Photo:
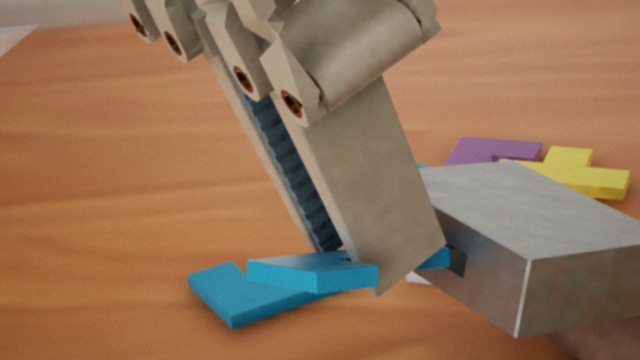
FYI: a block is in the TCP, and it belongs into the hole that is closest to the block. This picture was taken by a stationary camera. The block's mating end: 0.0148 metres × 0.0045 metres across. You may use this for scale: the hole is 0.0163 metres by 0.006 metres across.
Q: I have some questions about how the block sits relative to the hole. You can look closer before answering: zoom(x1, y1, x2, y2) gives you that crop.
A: zoom(240, 40, 560, 360)
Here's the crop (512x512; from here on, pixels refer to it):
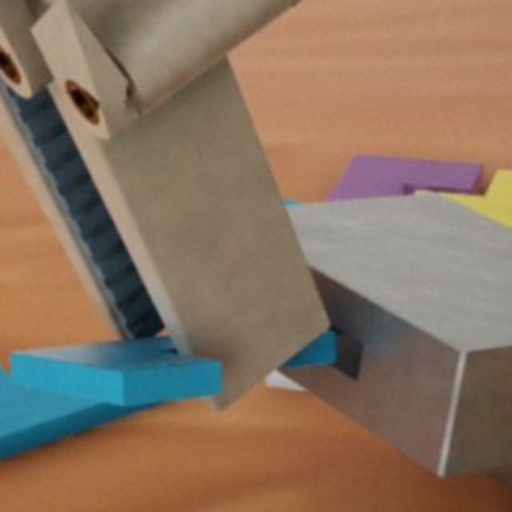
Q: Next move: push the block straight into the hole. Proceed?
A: Not yet. Turn the block 17° clockwise, as seen from its rear end. Then push it straight in.
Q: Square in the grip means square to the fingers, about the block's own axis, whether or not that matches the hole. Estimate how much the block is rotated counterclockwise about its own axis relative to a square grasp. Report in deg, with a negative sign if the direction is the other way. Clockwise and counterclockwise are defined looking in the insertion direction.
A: 16
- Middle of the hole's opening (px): (326, 341)
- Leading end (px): (304, 342)
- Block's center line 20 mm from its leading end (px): (190, 355)
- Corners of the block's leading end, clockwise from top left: (274, 323), (335, 331), (335, 362), (275, 353)
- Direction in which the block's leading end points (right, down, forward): [0.85, -0.06, 0.52]
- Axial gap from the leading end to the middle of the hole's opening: 3.9 mm
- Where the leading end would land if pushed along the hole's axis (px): (325, 340)
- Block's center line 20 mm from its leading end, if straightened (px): (192, 357)
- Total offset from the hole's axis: 0.3 mm
